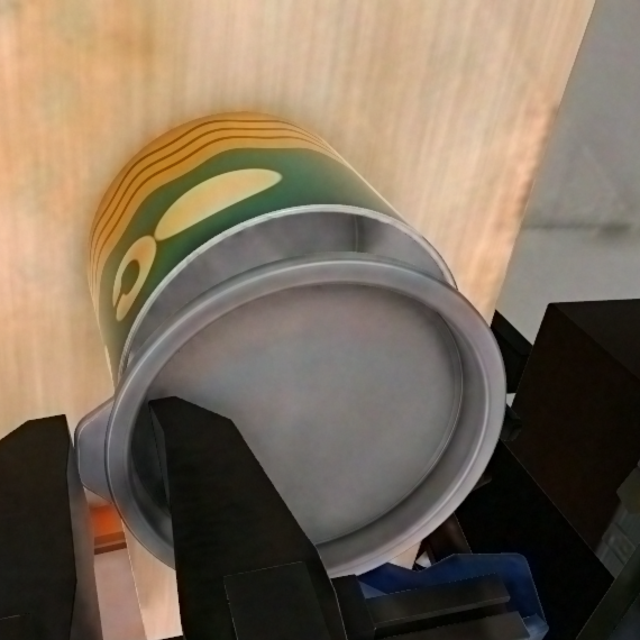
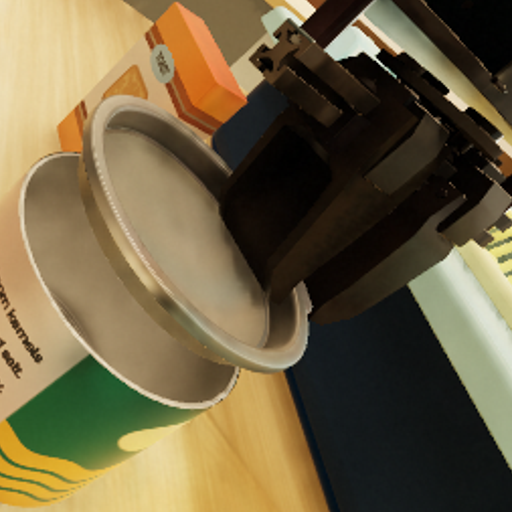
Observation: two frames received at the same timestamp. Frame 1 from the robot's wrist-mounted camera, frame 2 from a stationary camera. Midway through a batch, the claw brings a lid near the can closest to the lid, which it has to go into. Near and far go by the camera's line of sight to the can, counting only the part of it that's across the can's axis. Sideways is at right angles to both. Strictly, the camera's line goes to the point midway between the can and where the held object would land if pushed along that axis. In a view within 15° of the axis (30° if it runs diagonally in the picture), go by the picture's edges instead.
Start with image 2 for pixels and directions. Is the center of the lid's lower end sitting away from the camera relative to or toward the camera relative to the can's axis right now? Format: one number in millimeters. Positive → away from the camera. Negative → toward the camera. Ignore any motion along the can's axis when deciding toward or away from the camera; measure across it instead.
+3.1
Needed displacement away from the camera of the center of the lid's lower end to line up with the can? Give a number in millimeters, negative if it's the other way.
-3.1
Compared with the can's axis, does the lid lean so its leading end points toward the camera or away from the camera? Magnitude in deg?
toward, 1 deg
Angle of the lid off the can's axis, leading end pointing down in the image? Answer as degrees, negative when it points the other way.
-3
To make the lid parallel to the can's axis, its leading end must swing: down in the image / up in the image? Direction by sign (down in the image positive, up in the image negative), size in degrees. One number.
+3
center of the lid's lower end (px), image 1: (297, 419)
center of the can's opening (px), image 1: (295, 377)
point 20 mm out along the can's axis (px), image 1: (332, 445)
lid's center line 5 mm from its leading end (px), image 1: (304, 436)
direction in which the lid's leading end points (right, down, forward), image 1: [-0.17, -0.60, 0.78]
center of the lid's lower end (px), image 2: (175, 237)
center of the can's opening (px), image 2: (137, 264)
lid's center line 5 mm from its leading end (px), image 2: (192, 225)
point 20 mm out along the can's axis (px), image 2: (201, 212)
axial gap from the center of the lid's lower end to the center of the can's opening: 9.9 mm
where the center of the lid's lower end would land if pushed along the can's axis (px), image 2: (145, 262)
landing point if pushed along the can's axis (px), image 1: (280, 387)
